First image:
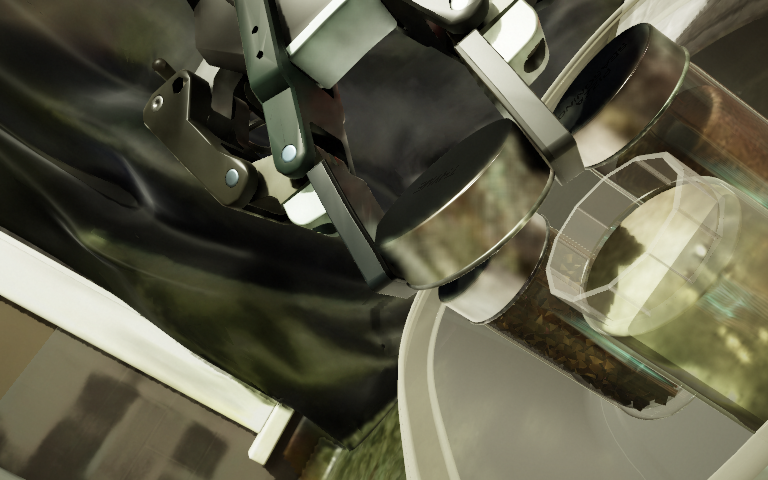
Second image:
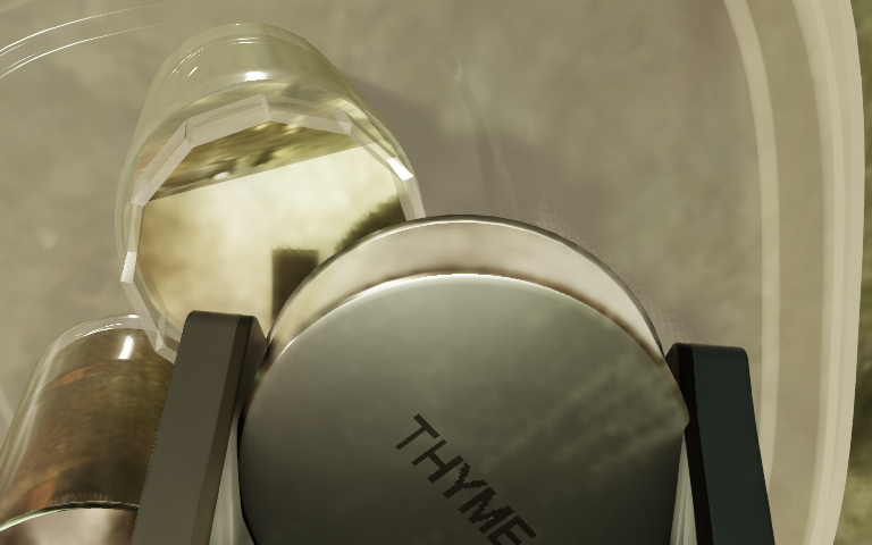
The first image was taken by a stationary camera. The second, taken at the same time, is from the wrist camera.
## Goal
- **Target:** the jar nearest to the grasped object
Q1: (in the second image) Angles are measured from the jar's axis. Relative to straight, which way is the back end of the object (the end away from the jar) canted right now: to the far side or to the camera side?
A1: Camera side

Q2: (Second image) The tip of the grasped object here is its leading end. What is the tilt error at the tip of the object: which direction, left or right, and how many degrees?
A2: Right, 13.7°

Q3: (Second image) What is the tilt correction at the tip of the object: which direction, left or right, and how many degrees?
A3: Left, 13.7°

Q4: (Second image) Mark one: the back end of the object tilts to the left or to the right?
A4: left

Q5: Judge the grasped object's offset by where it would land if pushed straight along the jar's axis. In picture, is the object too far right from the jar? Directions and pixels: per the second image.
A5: Yes

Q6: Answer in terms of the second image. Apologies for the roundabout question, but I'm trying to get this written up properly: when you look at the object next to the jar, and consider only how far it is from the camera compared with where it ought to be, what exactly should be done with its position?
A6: Move it closer to the camera

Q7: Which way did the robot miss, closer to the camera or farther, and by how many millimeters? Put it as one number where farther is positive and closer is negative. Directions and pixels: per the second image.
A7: +15 mm
